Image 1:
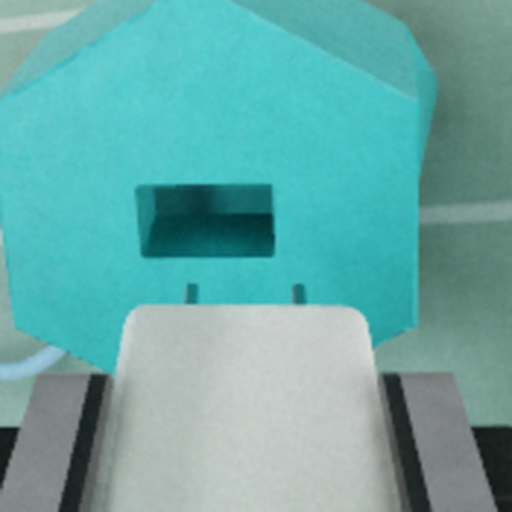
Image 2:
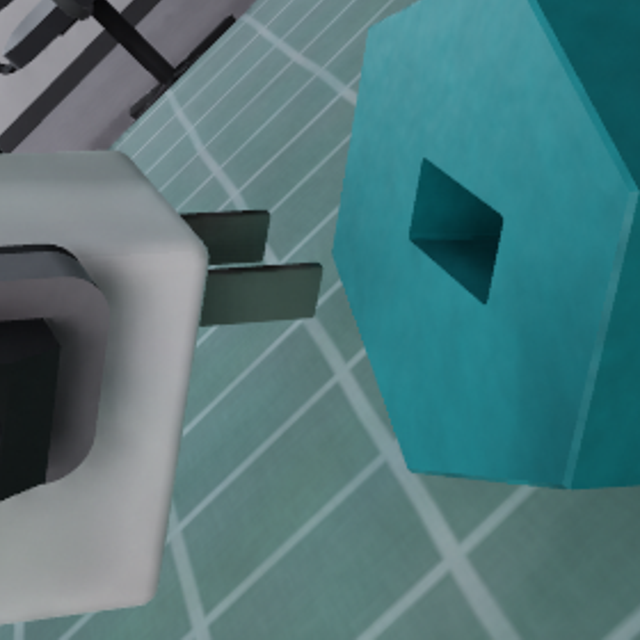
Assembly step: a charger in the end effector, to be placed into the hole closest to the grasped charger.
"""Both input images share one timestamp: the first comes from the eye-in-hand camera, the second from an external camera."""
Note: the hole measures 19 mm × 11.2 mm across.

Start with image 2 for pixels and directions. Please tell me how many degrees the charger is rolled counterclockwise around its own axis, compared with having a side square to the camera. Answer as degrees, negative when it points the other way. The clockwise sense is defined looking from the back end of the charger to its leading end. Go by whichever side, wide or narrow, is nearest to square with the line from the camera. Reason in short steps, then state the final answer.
Across its leading end, its midline runs from x=286, y=287 to x=295, y=236
Square to the camera, that would run from x=293, y=291 to x=288, y=232
So it's rolled about 30° clockwise
Answer: -30

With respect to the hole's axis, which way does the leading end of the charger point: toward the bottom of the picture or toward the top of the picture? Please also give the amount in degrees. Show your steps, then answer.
Leading end at x=290, y=261
20 mm back along its center line: x=121, y=272
If it were straight, that would be at x=118, y=265
The difference has a component of 6.9 px toward the bottom of the picture
At about 9.43 px/mm, that's 6.9 / 9.43 = 0.7 mm
Its back end leans asin(0.7 / 20) = 2° that way, so its leading end points toward the top of the picture
Answer: Up, 2°

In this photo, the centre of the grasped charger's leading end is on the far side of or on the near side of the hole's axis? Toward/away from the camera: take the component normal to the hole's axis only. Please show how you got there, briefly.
Image 2: leading end at x=290, y=261, hole at x=453, y=228
Image 1: leading end at x=245, y=305, hole at x=205, y=221
Let g be the gap along the axis, d the offset away from image 2's camera, and s the offset downward in image 2
s ≈ 3.5 mm
In image 2 it looks 17.4 mm out along the axis: 0.86 g + 0.51 d - 0.01 s = 17.4
In image 1 it looks 7.0 mm across the axis (right is positive): -0.76 d + 0.65 s = 7.0
Solving: g = 24.0 mm, d = -6.2 mm
Answer: Near side

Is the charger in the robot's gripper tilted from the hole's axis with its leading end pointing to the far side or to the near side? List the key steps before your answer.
If it were straight, the charger would be seen about 66° from end-on
It's seen about 62° from end-on
Its back end leans 66 - 62 = 4° to the near side, so its leading end points to the far side
Answer: Far side

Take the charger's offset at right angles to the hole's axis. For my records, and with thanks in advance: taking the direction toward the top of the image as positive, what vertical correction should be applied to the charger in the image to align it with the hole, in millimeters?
+3.5 mm
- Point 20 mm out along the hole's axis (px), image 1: x=189, y=287
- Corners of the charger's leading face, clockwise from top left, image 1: x=185, y=281, x=305, y=282, x=303, y=329, x=186, y=328
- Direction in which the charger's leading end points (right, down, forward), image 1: [0.02, -0.39, 0.92]
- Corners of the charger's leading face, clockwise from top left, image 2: x=267, y=207, x=325, y=266, x=315, y=319, x=258, y=257
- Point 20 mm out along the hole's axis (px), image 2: x=297, y=231
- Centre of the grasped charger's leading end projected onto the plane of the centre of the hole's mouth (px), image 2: x=483, y=257
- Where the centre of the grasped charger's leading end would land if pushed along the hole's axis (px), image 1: x=257, y=224
